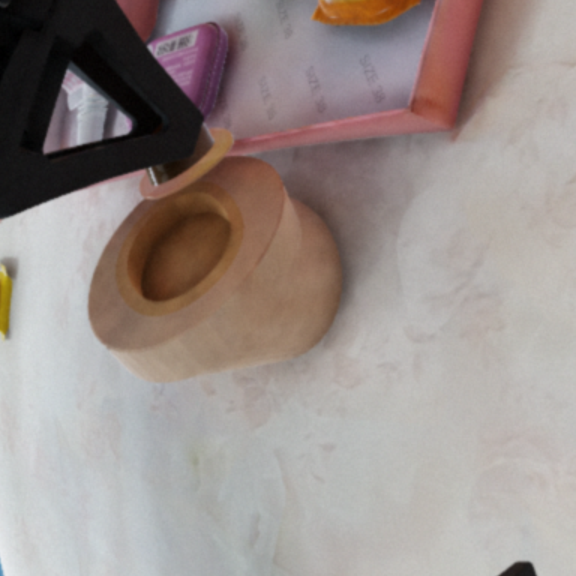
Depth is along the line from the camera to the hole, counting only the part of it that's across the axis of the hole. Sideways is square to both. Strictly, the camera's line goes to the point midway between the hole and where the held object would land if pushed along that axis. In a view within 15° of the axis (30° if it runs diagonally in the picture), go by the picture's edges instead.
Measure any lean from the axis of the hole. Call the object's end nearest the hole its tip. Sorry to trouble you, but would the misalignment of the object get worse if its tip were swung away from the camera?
No

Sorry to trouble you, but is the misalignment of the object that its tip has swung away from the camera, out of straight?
No

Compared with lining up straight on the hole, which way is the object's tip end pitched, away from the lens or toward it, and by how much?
Toward the lens, 13°

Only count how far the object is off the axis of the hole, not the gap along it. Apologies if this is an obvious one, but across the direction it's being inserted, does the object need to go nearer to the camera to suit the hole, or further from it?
nearer

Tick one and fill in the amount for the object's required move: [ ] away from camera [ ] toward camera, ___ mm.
Toward camera, 24 mm

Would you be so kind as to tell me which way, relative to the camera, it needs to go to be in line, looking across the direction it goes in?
Toward the camera

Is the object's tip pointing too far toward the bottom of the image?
Yes

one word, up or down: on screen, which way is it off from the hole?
up
